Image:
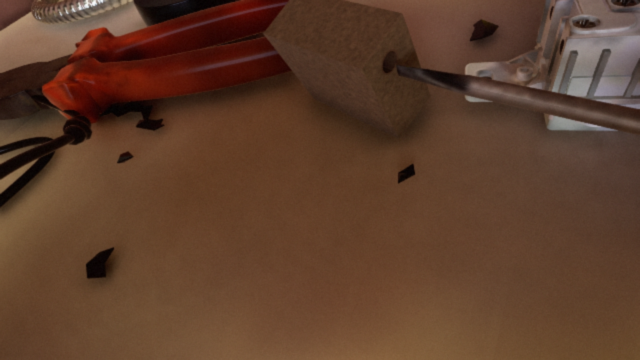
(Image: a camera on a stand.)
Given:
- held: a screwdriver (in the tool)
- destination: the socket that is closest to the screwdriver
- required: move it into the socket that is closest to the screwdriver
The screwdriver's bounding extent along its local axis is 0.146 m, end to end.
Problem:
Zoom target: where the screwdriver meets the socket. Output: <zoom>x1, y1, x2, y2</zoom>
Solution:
<zoom>320, 0, 510, 190</zoom>
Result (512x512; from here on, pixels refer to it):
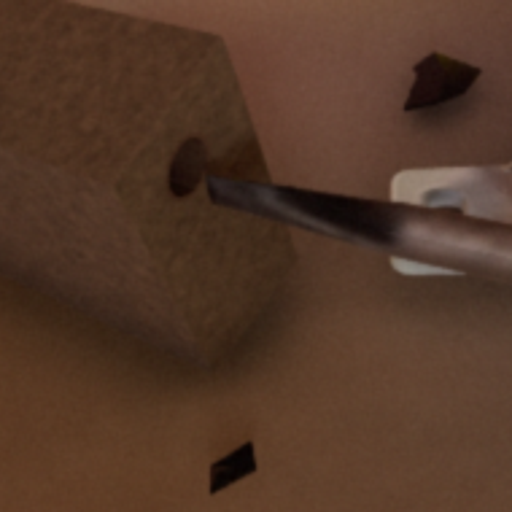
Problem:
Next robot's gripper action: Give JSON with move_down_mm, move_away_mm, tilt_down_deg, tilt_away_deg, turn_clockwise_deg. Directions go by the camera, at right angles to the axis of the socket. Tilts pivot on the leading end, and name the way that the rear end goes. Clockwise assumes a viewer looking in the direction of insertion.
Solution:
{"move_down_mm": -1.3, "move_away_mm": -1.5, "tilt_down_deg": 6, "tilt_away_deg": -7, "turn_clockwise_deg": 0}
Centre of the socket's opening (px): (188, 167)
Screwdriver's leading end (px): (209, 189)
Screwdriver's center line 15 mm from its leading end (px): (353, 220)
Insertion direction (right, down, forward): [-0.68, -0.44, 0.59]
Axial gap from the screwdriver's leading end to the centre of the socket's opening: 2 mm
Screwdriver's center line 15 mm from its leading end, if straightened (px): (339, 233)
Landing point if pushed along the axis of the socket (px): (191, 183)
